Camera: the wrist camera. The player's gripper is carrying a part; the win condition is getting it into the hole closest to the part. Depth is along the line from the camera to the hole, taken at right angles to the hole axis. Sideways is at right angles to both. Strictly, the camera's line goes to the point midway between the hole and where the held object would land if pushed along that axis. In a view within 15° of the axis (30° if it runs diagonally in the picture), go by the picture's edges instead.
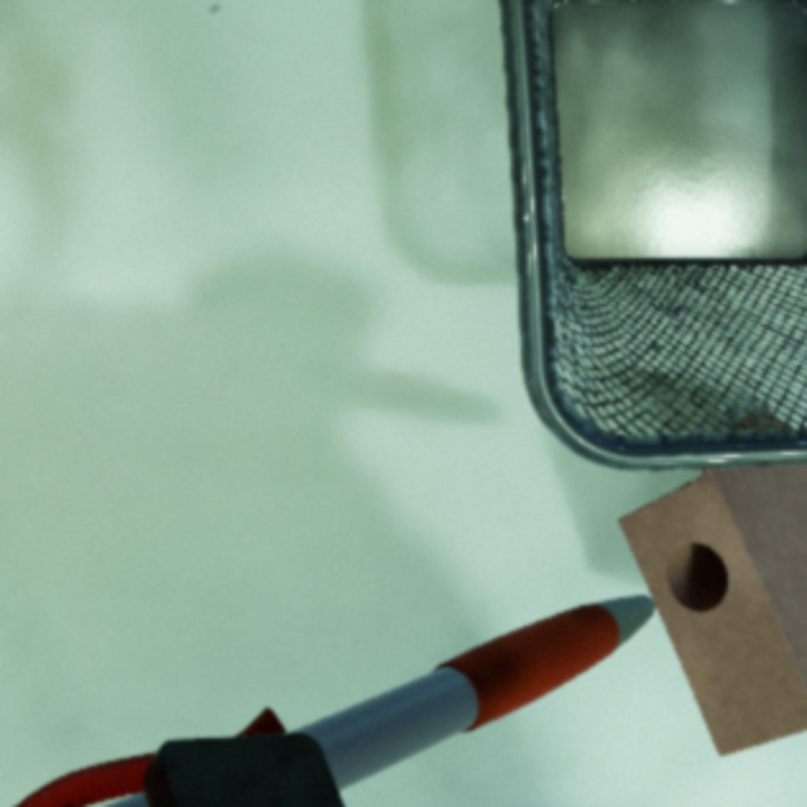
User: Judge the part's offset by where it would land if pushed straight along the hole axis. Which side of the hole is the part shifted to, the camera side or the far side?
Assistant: The camera side, 5 mm.

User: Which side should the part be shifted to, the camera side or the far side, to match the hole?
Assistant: The far side, 5 mm.

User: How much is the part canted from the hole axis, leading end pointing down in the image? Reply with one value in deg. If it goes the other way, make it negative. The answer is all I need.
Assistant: 0
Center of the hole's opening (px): [696, 577]
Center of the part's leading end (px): [646, 605]
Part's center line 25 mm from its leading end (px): [570, 643]
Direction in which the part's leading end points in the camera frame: [0.72, -0.19, 0.67]
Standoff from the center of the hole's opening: 28 mm
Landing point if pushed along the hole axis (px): [716, 571]
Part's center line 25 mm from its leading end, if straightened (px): [570, 642]
